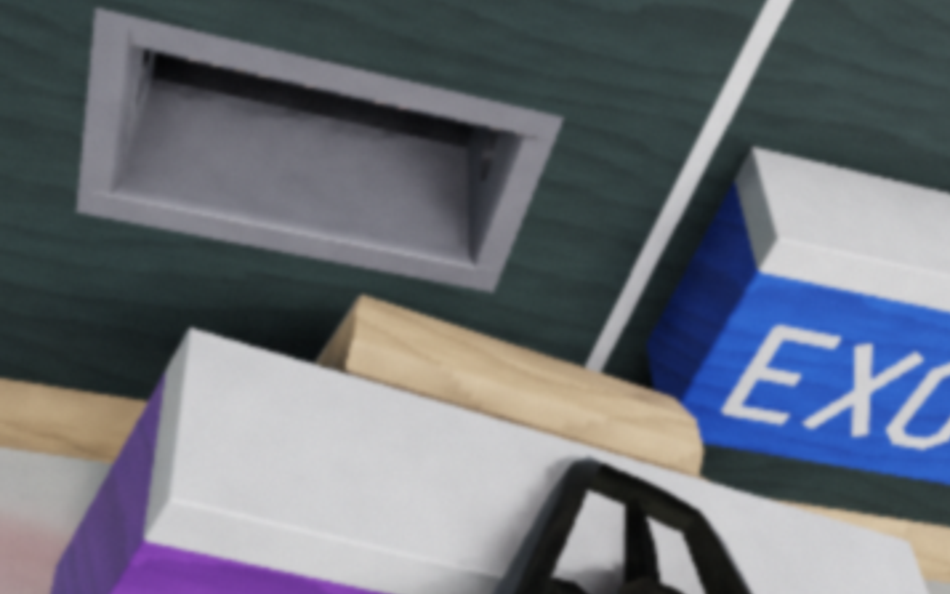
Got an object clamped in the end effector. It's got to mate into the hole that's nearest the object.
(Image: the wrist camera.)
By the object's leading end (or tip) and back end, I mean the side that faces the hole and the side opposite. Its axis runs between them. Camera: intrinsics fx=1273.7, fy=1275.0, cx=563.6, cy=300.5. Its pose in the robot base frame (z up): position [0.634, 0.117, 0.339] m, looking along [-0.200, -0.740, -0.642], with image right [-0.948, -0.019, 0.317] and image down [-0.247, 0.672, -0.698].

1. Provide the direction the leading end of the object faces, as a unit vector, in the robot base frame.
[0.14, -0.99, 0.00]
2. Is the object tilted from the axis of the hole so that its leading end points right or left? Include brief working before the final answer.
Leading end at [490, 392]
20 mm back along its center line: [506, 551]
If it were straight, that would be at [495, 551]
The difference has a component of 11.1 px right
At about 10.52 px/mm, that's 11.1 / 10.52 = 1.1 mm
Its back end leans asin(1.1 / 20) = 3° that way, so its leading end points left
Answer: Left
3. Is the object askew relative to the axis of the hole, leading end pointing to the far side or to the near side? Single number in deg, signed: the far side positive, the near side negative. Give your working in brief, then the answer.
If it were straight, the object would be seen about 49° from end-on
It's seen about 49° from end-on
Its back end leans 49 - 49 = 0°
Answer: 0
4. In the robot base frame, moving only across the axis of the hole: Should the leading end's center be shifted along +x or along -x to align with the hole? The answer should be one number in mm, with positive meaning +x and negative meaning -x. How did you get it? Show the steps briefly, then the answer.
Move right ≈ -19.9 mm, along [-0.97, -0.09, 0.21]
Move to the far side ≈ -8.9 mm, along [-0.20, -0.03, -0.98]
x: -19.9 × -0.97 + -8.9 × -0.2 = 21.1 mm
Answer: +21.1
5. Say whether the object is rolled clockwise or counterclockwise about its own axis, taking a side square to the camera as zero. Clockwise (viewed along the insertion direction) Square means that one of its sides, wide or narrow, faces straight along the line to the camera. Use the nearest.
Clockwise
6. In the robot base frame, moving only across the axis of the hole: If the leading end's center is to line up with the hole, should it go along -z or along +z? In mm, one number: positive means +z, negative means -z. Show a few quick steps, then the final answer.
Move right ≈ -19.9 mm, along [-0.97, -0.09, 0.21]
Move to the far side ≈ -8.9 mm, along [-0.20, -0.03, -0.98]
z: -19.9 × 0.21 + -8.9 × -0.98 = 4.5 mm
Answer: +4.5
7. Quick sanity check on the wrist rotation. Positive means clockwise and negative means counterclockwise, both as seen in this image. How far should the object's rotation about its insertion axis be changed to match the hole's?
-13°
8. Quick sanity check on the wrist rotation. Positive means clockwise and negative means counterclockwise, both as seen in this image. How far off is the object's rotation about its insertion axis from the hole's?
13°
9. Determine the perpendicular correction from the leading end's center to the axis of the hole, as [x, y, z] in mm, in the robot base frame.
[21.2, 2.0, 4.6]
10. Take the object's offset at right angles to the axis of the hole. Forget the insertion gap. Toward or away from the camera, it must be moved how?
Toward the camera
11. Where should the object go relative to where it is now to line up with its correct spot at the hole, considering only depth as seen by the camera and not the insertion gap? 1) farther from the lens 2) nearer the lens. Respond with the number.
2
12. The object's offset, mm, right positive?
19.9 mm
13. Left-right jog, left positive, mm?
19.9 mm
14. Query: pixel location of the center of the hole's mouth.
[316, 165]
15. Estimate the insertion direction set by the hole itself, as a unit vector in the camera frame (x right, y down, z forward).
[-0.06, -0.70, 0.71]
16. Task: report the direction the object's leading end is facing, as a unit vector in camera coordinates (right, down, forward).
[-0.12, -0.70, 0.70]
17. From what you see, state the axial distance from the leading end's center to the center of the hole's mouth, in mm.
25.7
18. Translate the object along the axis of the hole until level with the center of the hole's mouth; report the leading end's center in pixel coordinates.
[485, 231]
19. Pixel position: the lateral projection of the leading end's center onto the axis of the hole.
[297, 327]
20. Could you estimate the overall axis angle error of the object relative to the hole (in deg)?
3
